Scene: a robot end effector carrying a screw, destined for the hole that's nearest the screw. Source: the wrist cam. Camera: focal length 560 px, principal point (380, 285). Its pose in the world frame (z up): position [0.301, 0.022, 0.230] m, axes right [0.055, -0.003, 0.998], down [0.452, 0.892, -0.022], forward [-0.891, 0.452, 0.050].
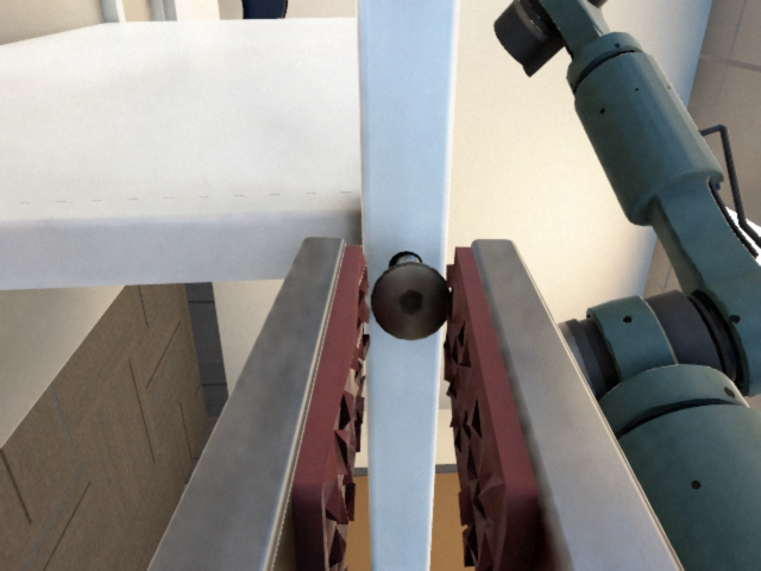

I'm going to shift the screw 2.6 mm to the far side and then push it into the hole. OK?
No. Tilt the screw's tail end 18 deg to the far side, pivoting on its leading end. Then make that move, and guide it straight in.
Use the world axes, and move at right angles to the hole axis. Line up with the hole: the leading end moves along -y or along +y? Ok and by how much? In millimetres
+y, 2.6 mm
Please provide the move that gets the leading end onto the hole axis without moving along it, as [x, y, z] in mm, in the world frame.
[-0.1, 2.6, 0.2]
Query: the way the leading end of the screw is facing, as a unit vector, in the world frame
[-0.96, 0.26, 0.09]
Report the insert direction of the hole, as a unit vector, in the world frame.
[-1.00, -0.04, 0.00]
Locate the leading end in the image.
(407, 267)
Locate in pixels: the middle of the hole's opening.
(405, 266)
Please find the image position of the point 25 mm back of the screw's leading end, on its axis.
(410, 300)
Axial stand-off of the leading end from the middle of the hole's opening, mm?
5.4 mm
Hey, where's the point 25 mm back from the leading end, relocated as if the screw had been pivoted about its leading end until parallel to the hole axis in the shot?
(425, 354)
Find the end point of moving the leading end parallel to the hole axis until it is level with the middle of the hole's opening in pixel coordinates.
(405, 254)
